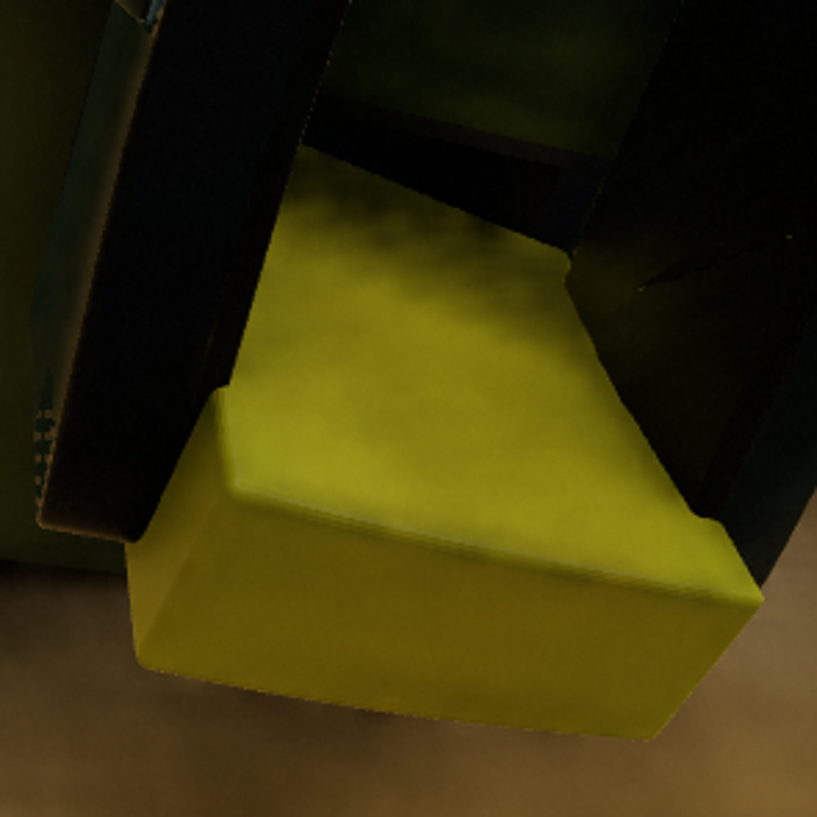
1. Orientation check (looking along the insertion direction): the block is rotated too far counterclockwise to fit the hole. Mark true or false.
False
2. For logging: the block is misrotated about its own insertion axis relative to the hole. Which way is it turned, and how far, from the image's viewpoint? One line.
clockwise 10.4 degrees
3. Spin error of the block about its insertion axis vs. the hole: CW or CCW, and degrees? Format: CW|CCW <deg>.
CW 10.4
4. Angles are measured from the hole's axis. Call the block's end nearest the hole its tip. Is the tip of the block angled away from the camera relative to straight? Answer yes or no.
yes
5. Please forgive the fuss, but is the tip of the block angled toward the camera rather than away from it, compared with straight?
No
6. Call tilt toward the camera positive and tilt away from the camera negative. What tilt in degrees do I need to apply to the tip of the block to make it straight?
+3.9°
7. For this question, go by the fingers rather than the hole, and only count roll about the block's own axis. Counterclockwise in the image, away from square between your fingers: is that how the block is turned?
No
